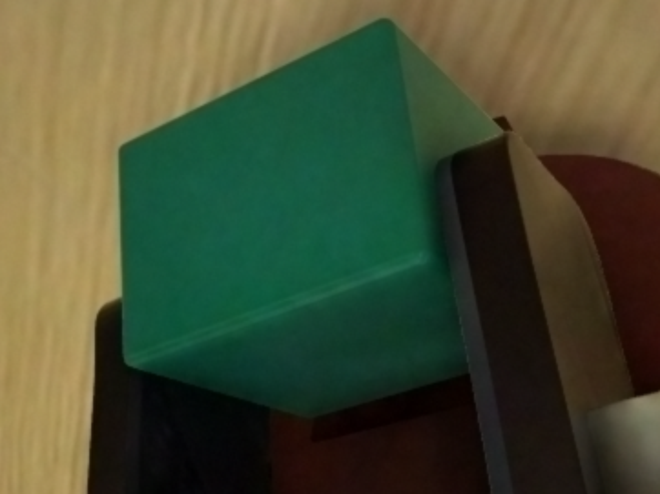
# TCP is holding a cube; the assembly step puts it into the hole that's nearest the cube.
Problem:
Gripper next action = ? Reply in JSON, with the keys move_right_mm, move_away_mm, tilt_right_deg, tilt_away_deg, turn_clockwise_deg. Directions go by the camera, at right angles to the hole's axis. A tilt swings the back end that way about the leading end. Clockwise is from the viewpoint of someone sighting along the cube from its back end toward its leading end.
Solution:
{"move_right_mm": 0.5, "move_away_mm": 0.6, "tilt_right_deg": 14, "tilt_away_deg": 25, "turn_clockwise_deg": 0}
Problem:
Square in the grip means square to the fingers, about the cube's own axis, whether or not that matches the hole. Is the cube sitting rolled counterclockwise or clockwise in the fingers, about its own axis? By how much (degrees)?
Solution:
1° clockwise
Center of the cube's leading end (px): [413, 287]
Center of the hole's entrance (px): [446, 329]
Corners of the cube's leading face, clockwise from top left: [288, 238], [524, 146], [568, 347], [307, 421]
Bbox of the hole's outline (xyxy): [308, 219, 587, 444]
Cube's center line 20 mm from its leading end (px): [320, 234]
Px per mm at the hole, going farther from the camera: 5.1
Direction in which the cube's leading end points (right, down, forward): [0.52, 0.28, 0.80]
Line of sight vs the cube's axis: 33°
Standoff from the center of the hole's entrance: 9 mm
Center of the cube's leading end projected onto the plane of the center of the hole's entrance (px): [444, 334]
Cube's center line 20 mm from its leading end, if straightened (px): [330, 160]
